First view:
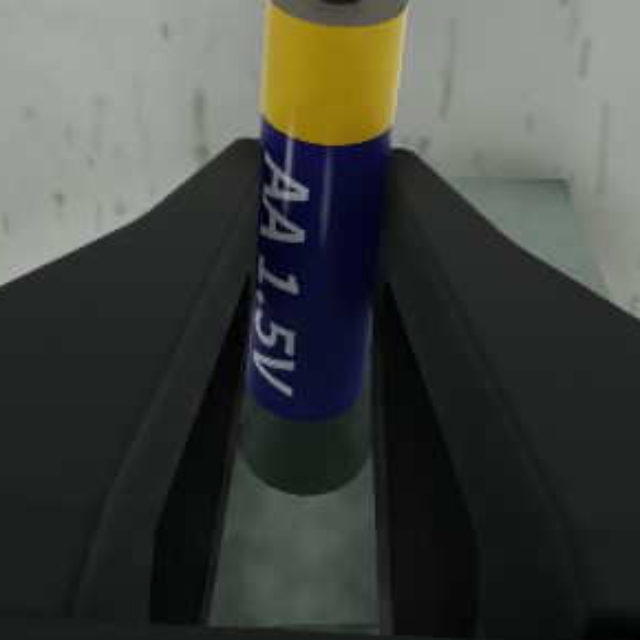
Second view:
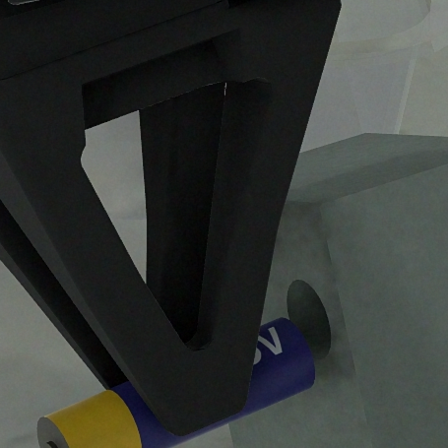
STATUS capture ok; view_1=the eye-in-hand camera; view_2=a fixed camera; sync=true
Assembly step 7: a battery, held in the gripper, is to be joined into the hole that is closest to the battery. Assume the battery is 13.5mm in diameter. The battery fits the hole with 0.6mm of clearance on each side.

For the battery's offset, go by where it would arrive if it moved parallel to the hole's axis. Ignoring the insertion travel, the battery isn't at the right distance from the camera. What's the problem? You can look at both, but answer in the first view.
It's too far from the camera.

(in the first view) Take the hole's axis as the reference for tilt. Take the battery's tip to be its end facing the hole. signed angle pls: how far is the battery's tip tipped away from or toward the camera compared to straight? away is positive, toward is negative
-4°

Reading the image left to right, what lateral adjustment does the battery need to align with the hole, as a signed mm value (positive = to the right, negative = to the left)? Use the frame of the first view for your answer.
+1 mm
